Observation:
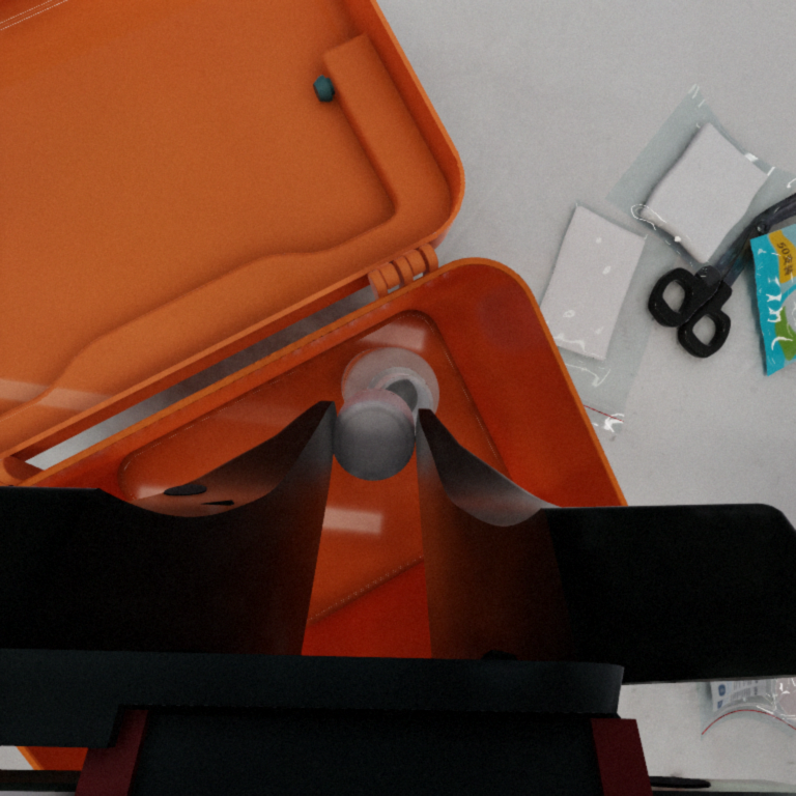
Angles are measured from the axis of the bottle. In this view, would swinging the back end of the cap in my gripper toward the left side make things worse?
Yes
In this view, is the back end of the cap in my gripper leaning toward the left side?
Yes
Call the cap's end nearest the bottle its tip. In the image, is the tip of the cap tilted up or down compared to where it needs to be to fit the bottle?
up
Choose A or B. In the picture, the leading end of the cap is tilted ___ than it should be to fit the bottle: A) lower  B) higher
B
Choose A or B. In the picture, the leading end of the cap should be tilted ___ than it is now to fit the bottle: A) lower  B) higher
A
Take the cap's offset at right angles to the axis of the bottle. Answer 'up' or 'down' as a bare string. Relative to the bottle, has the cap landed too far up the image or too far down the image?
down
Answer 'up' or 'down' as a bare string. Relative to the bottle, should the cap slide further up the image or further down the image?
up
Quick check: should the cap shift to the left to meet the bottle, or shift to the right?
It should shift to the right.
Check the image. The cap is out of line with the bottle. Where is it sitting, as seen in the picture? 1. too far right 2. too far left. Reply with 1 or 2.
2
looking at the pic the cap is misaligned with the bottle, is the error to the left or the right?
to the left
